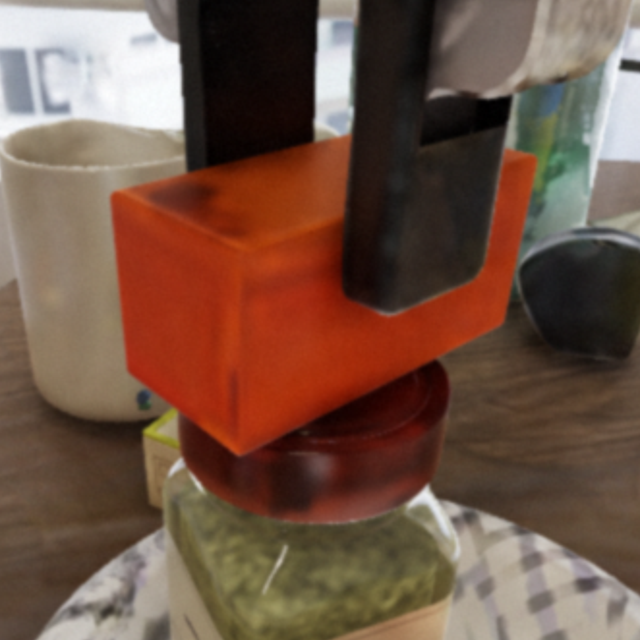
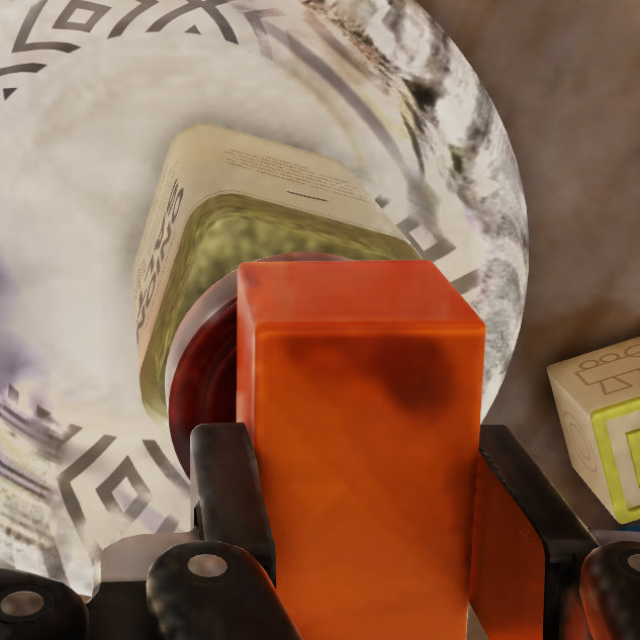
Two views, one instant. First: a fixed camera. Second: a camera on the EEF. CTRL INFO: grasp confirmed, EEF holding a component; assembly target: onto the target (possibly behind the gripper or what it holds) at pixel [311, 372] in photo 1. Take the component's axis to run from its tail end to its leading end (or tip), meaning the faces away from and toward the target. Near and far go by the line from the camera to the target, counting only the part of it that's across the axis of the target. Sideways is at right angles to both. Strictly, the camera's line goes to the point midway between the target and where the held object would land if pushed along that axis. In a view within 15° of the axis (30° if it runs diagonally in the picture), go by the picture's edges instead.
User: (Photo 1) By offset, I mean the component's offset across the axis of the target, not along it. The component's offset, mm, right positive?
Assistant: 1.8 mm
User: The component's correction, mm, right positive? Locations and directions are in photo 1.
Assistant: -1.8 mm
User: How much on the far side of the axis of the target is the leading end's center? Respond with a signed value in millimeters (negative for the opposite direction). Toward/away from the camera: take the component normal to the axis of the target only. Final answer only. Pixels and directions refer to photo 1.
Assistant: +5.6
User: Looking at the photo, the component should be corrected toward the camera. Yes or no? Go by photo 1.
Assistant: Yes
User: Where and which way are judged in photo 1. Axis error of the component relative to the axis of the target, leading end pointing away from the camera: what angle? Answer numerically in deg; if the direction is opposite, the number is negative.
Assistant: +0.5
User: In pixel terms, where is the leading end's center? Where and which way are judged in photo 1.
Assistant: (324, 348)
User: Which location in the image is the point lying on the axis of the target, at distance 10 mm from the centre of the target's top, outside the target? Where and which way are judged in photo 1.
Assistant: (314, 316)
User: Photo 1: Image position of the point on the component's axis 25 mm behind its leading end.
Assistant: (334, 200)
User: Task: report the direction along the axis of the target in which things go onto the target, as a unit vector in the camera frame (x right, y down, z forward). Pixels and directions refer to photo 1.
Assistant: [0.01, 0.84, 0.54]
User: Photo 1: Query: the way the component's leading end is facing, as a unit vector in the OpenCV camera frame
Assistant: [0.01, 0.84, 0.55]
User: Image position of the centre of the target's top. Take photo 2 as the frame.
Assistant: (311, 411)
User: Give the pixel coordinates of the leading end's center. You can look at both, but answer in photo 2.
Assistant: (329, 447)
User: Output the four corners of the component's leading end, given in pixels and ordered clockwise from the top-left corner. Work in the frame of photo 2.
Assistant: (236, 260), (433, 257), (414, 619), (233, 621)
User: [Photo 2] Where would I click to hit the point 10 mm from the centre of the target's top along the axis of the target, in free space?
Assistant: (321, 439)
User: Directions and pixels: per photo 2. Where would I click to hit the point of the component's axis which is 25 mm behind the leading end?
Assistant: (358, 526)
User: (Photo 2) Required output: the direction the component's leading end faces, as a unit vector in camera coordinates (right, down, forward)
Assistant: [0.01, -0.27, 0.96]
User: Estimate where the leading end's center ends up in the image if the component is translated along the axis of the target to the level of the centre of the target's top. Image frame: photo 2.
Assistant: (328, 443)
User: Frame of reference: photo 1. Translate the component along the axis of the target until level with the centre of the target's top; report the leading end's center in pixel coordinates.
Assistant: (323, 355)
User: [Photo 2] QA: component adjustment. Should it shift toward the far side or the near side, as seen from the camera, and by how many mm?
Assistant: Near side, 5.9 mm
